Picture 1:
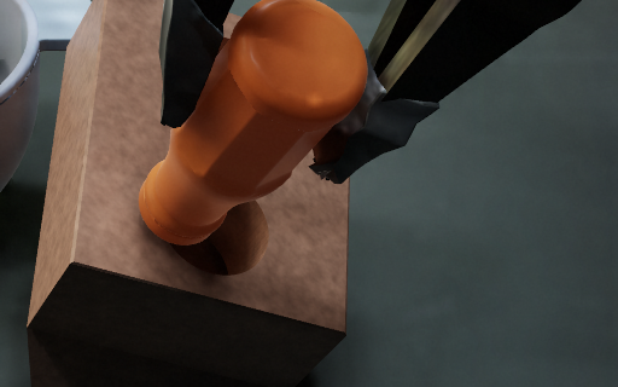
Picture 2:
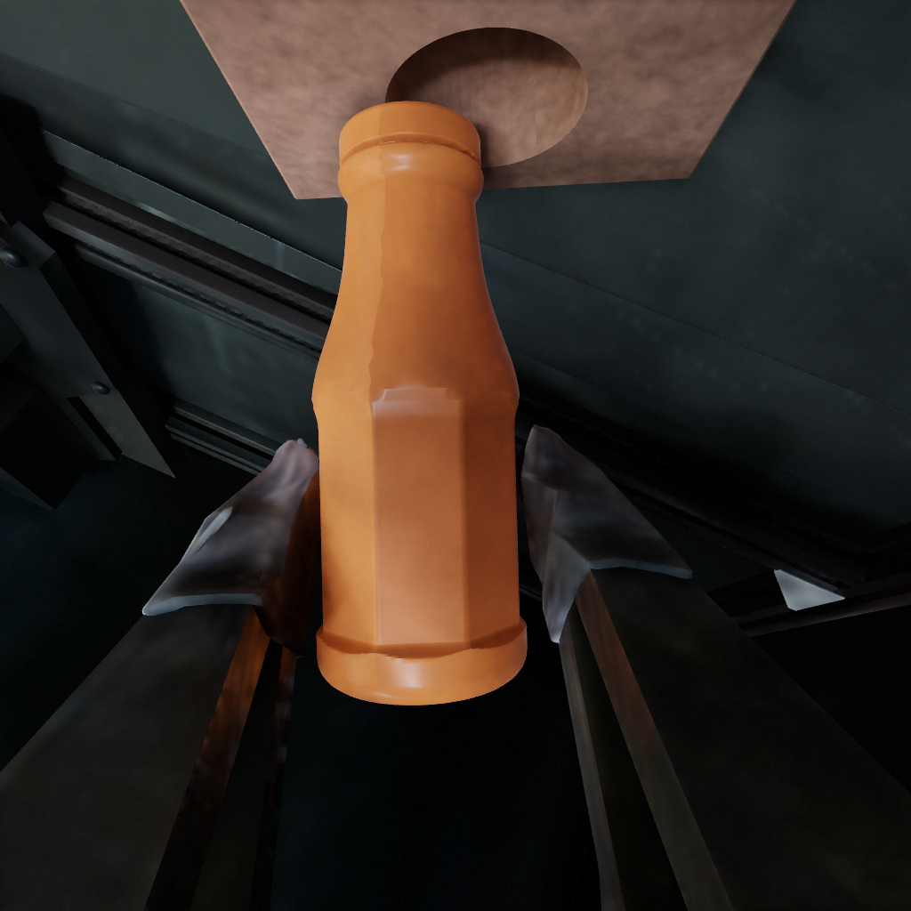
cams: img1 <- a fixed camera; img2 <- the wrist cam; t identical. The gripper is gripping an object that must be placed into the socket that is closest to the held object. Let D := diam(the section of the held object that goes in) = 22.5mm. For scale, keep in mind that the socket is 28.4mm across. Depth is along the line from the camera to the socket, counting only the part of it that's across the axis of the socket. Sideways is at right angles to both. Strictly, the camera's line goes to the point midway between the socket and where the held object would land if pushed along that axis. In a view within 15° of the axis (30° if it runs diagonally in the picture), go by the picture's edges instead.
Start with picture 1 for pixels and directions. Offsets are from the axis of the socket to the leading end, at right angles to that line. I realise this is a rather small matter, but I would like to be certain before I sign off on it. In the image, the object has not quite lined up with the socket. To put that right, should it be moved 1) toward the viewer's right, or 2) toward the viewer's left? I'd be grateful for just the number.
1
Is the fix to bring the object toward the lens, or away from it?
Away from the lens, 5.7 mm.
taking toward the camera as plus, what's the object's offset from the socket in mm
+5.7 mm
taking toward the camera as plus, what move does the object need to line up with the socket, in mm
-5.7 mm
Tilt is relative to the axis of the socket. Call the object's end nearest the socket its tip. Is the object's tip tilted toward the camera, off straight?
No.
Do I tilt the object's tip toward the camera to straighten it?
Yes.
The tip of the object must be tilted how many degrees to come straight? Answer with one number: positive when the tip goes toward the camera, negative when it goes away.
+5.1°
